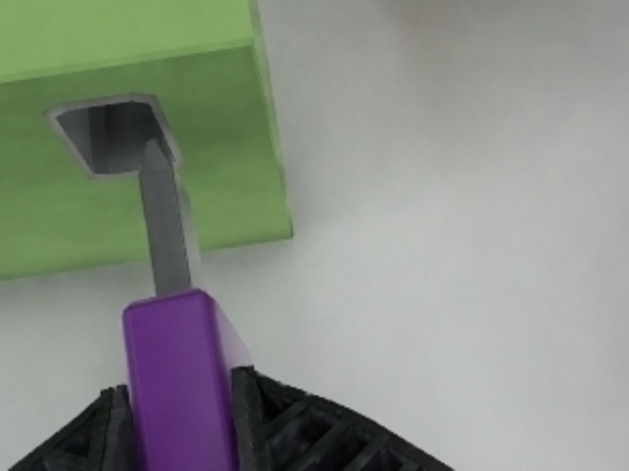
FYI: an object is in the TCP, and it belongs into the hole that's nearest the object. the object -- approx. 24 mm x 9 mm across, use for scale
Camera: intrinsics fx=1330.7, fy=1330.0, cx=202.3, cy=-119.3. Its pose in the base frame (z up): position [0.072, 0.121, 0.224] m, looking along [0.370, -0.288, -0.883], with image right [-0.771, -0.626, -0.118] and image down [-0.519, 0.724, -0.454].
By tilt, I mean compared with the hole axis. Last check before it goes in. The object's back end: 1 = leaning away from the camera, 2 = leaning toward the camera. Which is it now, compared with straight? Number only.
2
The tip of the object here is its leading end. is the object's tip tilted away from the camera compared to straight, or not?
yes
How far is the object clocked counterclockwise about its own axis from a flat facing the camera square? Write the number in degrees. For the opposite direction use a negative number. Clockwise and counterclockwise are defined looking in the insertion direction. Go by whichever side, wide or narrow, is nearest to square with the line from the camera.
8.5
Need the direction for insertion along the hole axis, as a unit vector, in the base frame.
[0.72, -0.70, 0.00]
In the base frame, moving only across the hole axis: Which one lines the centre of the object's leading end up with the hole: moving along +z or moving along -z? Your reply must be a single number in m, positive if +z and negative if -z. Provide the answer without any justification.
-0.002
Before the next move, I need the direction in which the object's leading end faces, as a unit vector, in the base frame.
[0.76, -0.65, -0.08]
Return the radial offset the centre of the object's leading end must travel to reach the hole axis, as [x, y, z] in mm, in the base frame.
[3.0, 3.1, -2.0]
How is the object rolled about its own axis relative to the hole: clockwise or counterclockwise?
counterclockwise
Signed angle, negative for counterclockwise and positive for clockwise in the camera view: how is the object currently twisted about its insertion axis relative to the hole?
-3.4°
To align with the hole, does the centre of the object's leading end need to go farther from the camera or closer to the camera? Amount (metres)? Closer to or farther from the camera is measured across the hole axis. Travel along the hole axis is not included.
0.003 m farther
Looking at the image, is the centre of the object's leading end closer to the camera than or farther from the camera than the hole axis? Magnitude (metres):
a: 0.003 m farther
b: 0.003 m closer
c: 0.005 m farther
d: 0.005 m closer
b
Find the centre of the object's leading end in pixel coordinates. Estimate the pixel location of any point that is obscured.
(158, 150)
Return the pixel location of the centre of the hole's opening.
(119, 140)
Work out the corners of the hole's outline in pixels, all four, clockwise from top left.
(51, 112), (147, 98), (177, 164), (95, 177)
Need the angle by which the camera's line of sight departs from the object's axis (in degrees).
68.2
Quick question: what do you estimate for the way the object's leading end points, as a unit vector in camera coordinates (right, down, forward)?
[-0.17, -0.82, 0.54]
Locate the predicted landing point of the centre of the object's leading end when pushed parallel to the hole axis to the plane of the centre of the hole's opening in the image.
(156, 129)
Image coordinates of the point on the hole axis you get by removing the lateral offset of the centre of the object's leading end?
(121, 162)
